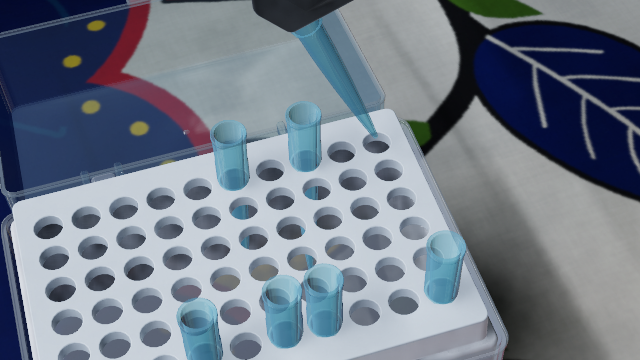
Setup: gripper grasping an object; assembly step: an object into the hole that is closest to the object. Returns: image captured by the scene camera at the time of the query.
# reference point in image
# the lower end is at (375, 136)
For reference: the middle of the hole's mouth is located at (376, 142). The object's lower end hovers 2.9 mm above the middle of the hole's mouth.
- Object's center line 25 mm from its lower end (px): (344, 85)
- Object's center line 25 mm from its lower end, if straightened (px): (375, 74)
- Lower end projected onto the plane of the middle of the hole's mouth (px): (375, 143)
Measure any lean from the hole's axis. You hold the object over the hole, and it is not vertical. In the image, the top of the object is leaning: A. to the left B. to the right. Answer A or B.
A
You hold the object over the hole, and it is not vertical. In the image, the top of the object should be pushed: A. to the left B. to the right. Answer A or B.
B
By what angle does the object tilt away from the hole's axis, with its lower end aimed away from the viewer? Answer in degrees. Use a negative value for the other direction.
+6.2
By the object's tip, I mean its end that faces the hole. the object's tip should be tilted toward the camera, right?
yes
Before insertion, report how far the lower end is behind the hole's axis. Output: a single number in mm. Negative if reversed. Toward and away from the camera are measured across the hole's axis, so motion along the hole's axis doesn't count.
-0.2
